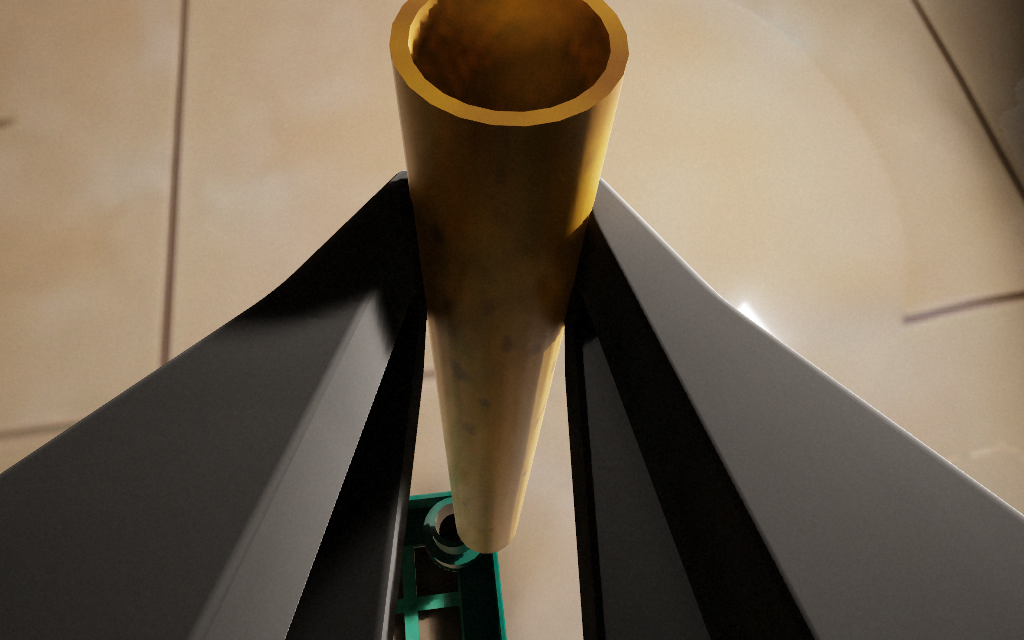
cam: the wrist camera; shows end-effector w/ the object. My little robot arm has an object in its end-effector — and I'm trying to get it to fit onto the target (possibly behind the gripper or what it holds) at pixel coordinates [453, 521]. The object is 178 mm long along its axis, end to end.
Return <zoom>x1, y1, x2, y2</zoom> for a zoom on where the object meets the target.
<zoom>380, 420, 550, 590</zoom>
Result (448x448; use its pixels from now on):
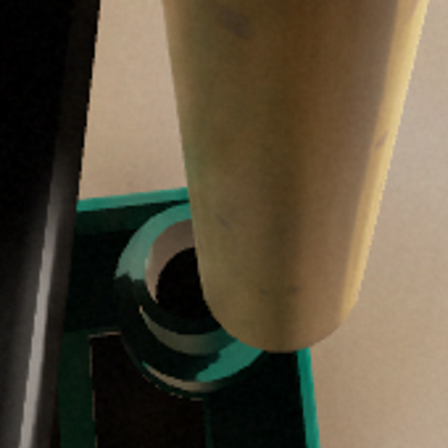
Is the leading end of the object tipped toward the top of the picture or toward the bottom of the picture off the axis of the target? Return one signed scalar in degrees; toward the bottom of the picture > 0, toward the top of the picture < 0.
5.1
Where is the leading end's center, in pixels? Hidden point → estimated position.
x=281, y=267
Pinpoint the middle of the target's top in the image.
x=193, y=268
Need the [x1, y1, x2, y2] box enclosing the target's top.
[129, 203, 257, 335]
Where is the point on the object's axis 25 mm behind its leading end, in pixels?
x=283, y=215
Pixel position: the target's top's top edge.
x=196, y=203
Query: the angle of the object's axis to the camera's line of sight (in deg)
12.3
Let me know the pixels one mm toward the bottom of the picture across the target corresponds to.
8.5
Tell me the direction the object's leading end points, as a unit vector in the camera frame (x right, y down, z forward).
[-0.04, 0.49, 0.87]
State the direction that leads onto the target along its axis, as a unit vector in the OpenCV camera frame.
[-0.05, 0.41, 0.91]
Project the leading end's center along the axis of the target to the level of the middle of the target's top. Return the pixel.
x=281, y=272
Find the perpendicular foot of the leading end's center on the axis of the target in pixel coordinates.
x=192, y=263
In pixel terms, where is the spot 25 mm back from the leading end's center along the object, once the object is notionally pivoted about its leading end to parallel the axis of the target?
x=283, y=237
